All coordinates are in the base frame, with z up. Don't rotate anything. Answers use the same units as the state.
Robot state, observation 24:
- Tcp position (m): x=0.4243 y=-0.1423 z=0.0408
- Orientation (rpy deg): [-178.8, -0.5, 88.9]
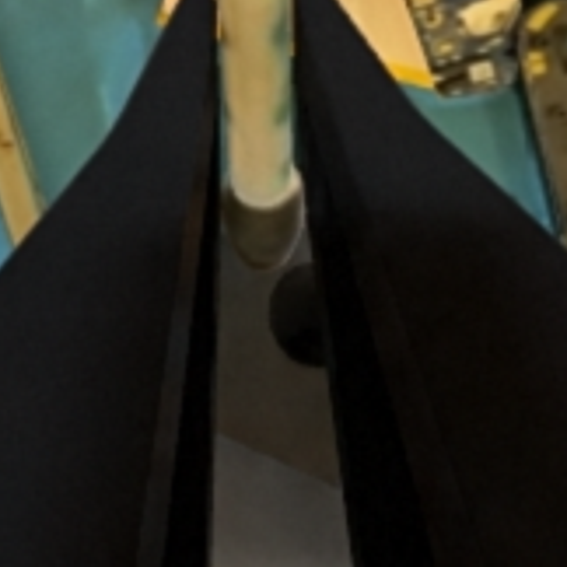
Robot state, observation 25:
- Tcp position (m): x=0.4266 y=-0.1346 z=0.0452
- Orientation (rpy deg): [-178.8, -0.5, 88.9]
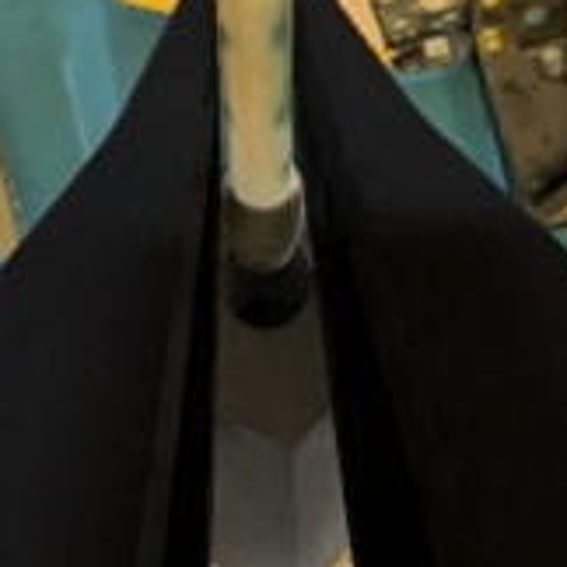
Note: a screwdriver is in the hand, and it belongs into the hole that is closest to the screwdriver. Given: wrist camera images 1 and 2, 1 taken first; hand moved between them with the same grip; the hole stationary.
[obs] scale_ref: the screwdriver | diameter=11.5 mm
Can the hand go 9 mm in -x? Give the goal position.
x=0.4176 y=-0.1346 z=0.0452

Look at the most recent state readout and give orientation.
[-178.8, -0.5, 88.9]

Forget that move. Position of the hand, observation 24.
x=0.4243 y=-0.1423 z=0.0408
